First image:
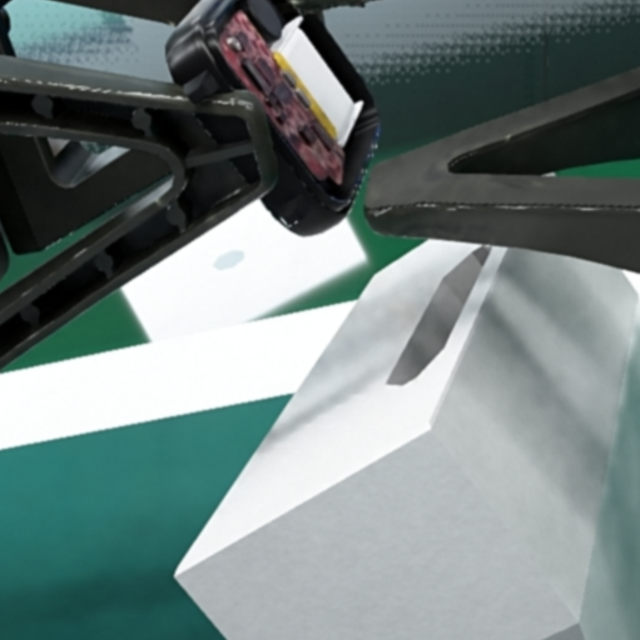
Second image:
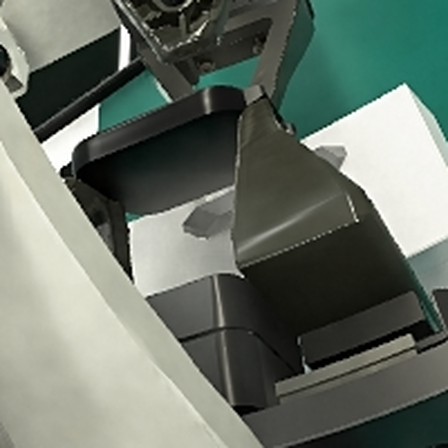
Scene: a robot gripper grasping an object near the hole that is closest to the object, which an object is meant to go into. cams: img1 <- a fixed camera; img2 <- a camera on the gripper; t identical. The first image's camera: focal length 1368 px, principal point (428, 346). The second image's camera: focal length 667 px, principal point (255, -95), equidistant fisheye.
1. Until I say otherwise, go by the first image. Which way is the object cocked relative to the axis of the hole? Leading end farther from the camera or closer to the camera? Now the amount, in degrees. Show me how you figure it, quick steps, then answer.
If it were straight, the object would be seen about 85° from end-on
It's seen about 76° from end-on
Its tail end leans 85 - 76 = 9° closer to the camera, so its leading end points farther from the camera
Final answer: farther, 9°
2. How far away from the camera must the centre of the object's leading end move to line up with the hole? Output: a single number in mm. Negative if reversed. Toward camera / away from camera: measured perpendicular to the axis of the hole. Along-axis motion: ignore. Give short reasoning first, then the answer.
The first image: leading end at (350, 186), hole at (443, 310)
The second image: leading end at (211, 182), hole at (261, 194)
Let g be the gap along the axis, d the offset away from the first image's camera, and s the offset to the right in the first image
s ≈ -0.2 mm
In the first image it looks 25.4 mm out along the axis: 0.98 g + 0.2 d = 25.4
In the second image it looks 2.5 mm across the axis (down is positive): 0.93 d - 0.37 s = 2.5
Solving: g = 25.4 mm, d = 2.6 mm
Final answer: -2.6
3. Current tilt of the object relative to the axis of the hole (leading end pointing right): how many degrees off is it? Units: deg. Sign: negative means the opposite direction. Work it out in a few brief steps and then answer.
Leading end at (350, 186)
30 mm back along its center line: (238, 34)
If it were straight, that would be at (237, 33)
The difference has a component of 0.4 px right
At about 6.36 px/mm, that's 0.4 / 6.36 = 0.1 mm
Its tail end leans asin(0.1 / 30) = 0° that way
Final answer: 0
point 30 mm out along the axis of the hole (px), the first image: (334, 163)
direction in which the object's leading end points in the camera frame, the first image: [0.56, 0.74, 0.37]
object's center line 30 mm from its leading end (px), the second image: (158, 139)
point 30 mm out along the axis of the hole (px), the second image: (208, 171)
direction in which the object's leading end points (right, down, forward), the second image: [0.36, 0.65, 0.67]
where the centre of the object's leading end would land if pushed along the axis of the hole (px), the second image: (256, 201)
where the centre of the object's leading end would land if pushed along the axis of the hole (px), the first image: (440, 308)
